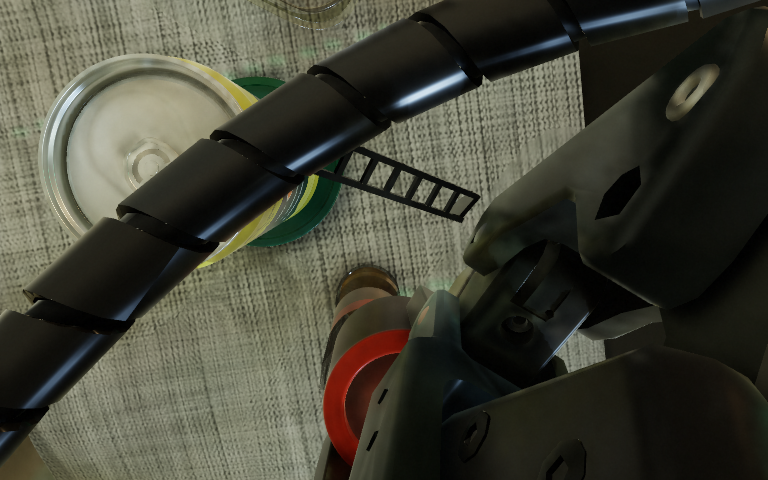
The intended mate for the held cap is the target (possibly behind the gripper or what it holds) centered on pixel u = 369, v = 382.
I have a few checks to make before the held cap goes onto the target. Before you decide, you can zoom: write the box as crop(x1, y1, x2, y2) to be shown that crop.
crop(230, 130, 540, 440)
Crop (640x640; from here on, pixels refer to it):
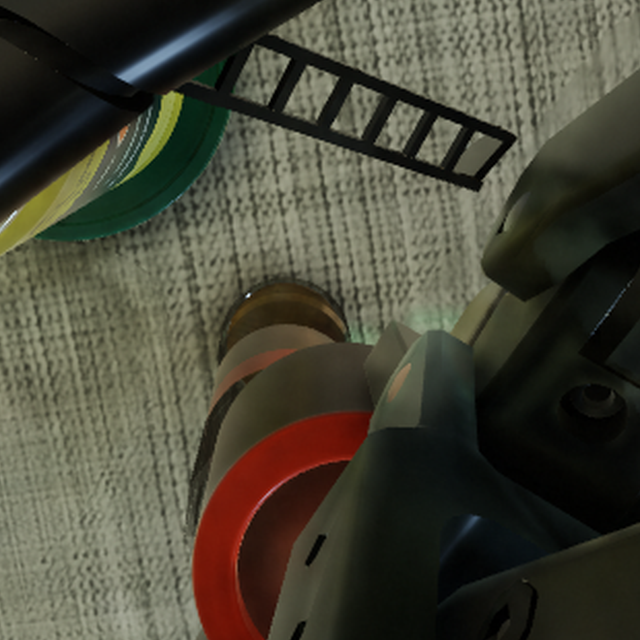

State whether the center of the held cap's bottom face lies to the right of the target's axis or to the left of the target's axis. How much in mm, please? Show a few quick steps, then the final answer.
Leading end at (345, 471), target at (287, 521)
Gap along the axis ≈ 12.6 mm
Pushed straight on, it lands at (341, 443)
Its miss has a component of 58.8 px to the right
Scale that way ≈ 6.31 px/mm
Offset = 58.8 / 6.31 = 9.3 mm
Answer: 9.3 mm right

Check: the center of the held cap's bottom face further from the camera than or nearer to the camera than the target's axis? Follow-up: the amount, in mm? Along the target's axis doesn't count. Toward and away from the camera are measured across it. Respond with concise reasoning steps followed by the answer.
Leading end at (345, 471), target at (287, 521)
Gap along the axis ≈ 12.6 mm
Pushed straight on, it lands at (341, 443)
Its miss has a component of 74.6 px nearer to the camera
Scale that way ≈ 6.05 px/mm
Offset = 74.6 / 6.05 = 12.3 mm
Answer: 12.3 mm nearer

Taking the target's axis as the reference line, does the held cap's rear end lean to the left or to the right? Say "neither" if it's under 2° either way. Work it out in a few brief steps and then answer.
Leading end at (345, 471)
10 mm back along its center line: (347, 493)
If it were straight, that would be at (349, 497)
The difference has a component of 1.3 px to the left
At about 7.28 px/mm, that's 1.3 / 7.28 = 0.2 mm
Its rear end leans asin(0.2 / 10) = 1° that way, so its leading end points to the right
Answer: neither

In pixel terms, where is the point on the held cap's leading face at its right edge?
(478, 464)

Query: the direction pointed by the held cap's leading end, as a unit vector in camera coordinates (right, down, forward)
[0.00, -0.07, 1.00]
